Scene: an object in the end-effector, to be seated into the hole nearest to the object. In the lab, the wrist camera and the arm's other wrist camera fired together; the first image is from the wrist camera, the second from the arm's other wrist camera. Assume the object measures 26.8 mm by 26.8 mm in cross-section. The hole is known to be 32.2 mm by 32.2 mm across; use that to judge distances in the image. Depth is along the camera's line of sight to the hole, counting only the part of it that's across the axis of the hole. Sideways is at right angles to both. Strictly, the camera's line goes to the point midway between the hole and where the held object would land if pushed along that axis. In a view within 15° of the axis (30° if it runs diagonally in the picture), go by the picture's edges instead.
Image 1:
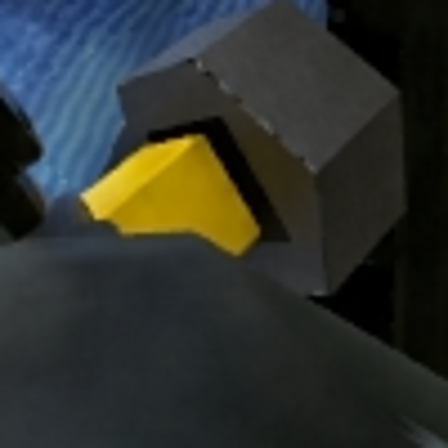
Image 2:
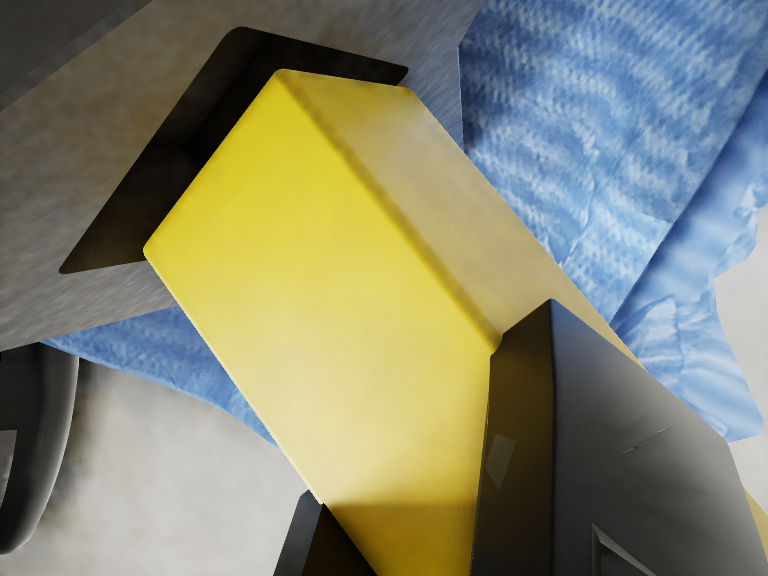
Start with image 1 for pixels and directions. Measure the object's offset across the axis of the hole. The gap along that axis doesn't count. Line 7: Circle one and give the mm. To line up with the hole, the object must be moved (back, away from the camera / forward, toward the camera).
Forward, toward the camera, 5.4 mm
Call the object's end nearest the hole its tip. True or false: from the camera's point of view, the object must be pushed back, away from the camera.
False
